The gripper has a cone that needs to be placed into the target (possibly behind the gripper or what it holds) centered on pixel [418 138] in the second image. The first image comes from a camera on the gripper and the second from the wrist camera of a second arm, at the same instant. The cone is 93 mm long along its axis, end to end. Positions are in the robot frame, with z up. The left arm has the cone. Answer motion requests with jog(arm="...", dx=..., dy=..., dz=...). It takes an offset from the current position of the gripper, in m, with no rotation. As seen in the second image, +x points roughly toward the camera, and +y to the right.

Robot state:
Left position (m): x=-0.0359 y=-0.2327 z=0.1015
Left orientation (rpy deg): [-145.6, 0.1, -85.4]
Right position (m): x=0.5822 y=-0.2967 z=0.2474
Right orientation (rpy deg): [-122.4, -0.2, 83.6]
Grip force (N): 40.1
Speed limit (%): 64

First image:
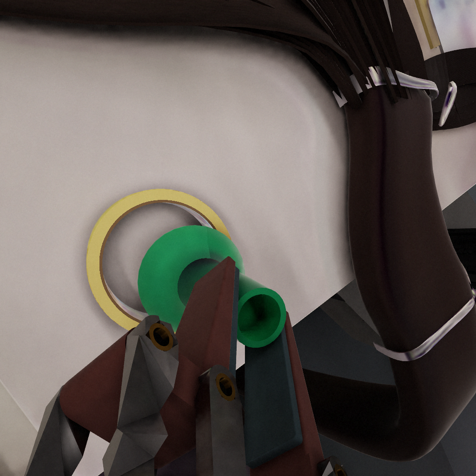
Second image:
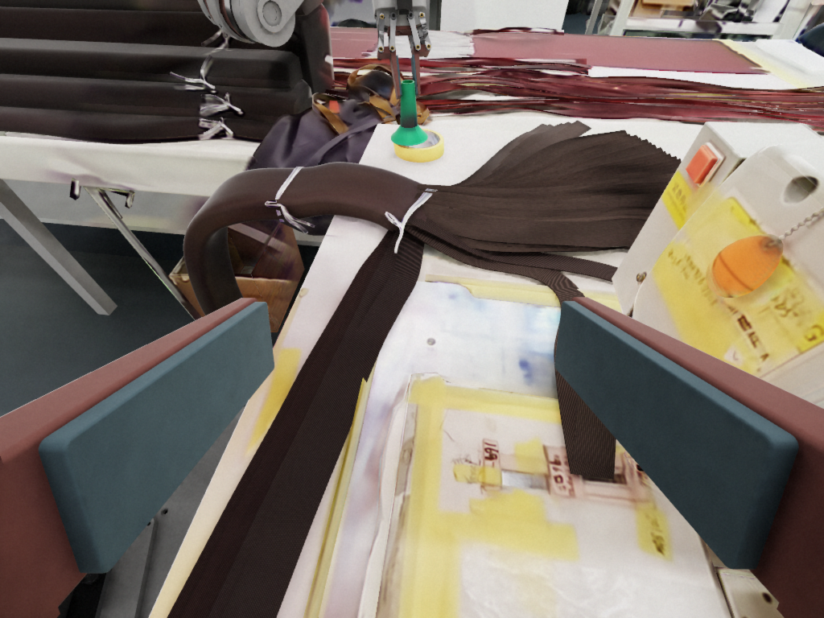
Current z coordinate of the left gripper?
0.1015

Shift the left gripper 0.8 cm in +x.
jog(arm="left", dx=0.0080, dy=0.0000, dz=0.0000)
